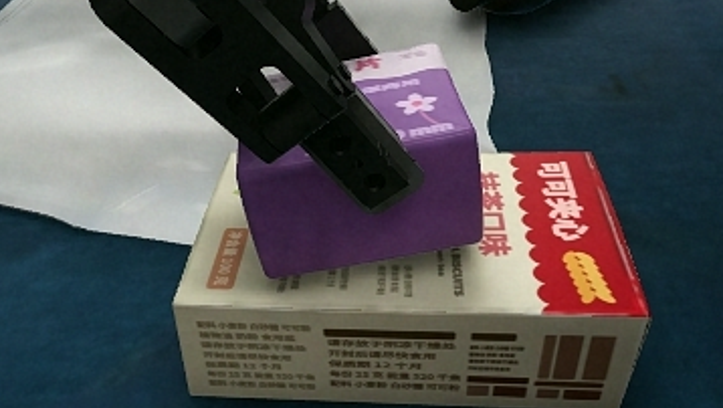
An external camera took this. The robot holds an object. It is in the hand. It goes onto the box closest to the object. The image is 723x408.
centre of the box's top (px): [403, 219]
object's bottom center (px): [360, 204]
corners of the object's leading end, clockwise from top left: [260, 172], [445, 137], [485, 245], [258, 285]
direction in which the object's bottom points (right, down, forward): [0.19, 0.77, 0.61]
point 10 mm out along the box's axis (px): [403, 196]
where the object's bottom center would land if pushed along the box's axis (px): [360, 218]
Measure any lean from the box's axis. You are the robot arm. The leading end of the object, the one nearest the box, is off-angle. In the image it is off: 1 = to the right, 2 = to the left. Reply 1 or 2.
1
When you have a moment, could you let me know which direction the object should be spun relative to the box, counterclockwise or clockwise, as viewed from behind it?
Clockwise
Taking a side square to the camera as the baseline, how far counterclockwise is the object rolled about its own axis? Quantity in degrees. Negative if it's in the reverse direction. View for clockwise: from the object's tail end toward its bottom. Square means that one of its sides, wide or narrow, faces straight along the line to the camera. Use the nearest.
-1
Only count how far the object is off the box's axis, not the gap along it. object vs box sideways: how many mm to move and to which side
15.6 mm, right
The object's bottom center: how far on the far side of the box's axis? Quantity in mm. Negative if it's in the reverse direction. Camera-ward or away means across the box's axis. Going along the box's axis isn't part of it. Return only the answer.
1.0
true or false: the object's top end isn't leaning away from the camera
true
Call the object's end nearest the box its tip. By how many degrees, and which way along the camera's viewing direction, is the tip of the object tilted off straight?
2° away from the camera
